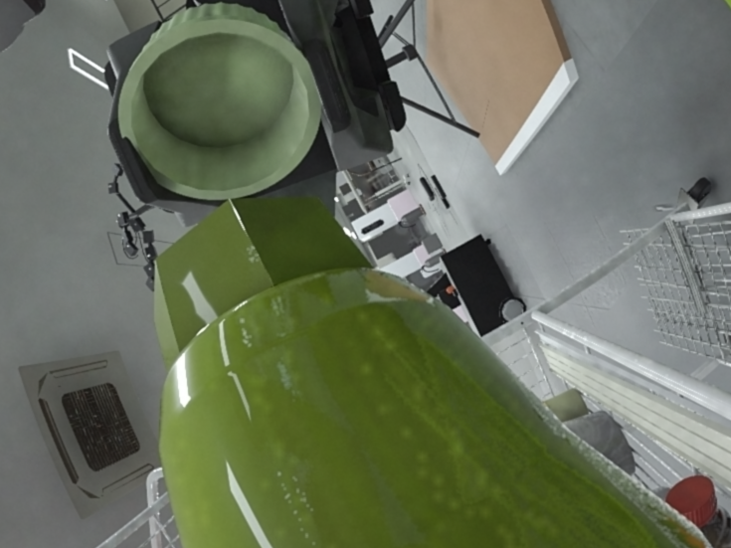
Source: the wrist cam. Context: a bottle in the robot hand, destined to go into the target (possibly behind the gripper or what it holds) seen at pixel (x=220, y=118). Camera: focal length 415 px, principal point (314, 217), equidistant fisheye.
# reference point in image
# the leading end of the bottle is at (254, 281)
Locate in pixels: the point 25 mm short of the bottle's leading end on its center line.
(351, 464)
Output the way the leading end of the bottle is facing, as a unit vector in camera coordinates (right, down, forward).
[-0.43, -0.58, 0.69]
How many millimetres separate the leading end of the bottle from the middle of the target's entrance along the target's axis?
25.5 mm
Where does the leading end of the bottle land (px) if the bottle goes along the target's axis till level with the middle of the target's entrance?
(236, 165)
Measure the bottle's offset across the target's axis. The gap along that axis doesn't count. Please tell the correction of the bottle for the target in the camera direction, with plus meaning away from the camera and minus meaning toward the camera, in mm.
-9.2 mm
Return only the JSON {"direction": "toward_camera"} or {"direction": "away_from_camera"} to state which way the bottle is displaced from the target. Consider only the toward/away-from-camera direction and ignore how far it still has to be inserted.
{"direction": "away_from_camera"}
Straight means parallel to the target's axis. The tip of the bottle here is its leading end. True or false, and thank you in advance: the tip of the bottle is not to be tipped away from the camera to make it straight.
True
